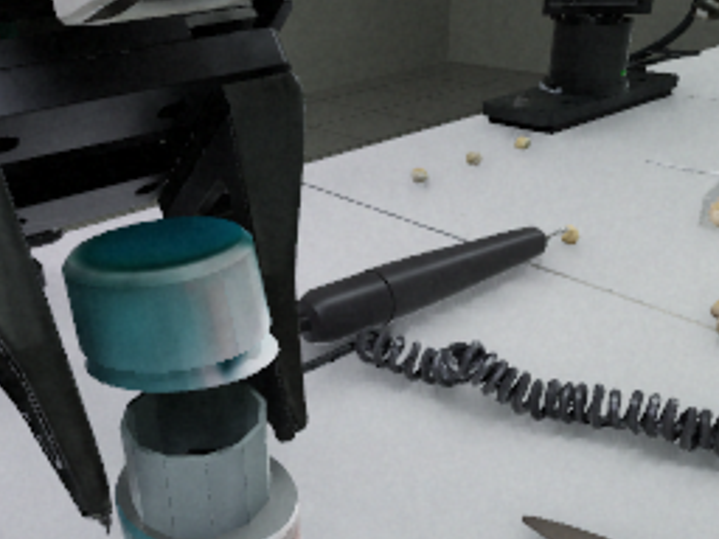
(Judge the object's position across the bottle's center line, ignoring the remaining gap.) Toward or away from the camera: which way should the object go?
Toward the camera
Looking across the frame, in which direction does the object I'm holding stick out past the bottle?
To the left.
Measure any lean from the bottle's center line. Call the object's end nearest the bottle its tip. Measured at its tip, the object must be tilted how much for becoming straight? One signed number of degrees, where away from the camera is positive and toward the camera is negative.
+9.2°
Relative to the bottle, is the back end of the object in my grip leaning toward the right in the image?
No
